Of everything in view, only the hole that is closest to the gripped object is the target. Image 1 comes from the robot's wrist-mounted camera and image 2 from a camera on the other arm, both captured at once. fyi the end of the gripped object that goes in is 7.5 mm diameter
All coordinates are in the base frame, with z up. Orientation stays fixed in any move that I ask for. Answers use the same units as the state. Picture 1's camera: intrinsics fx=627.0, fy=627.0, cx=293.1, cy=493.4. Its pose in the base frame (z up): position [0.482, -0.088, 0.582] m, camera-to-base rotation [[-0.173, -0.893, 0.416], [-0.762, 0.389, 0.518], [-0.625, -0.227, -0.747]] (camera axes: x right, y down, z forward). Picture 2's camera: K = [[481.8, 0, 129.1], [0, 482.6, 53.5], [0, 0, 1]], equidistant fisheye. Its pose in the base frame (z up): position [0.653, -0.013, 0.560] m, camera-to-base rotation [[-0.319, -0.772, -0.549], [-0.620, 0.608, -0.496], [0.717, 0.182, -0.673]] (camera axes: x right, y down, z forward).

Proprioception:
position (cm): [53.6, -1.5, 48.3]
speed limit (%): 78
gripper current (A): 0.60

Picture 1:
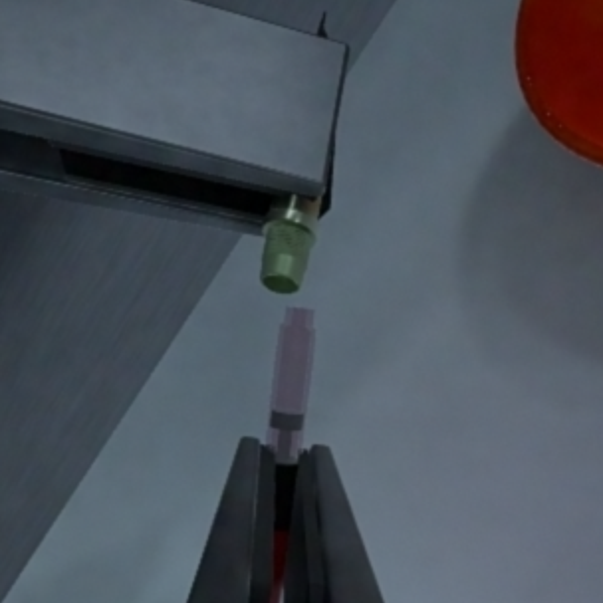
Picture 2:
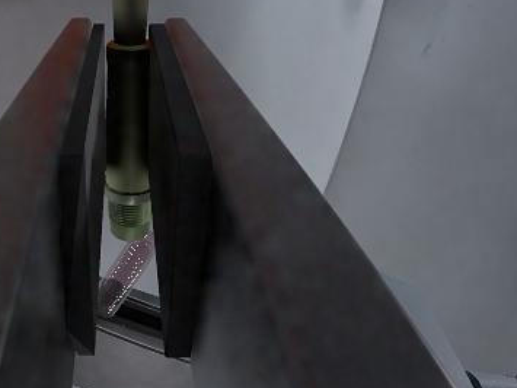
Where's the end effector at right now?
[53.6, -1.5, 48.3]
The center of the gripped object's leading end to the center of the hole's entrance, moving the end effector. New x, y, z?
[54.4, -1.2, 48.3]
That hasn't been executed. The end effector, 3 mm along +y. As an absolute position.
[53.6, -1.2, 48.3]
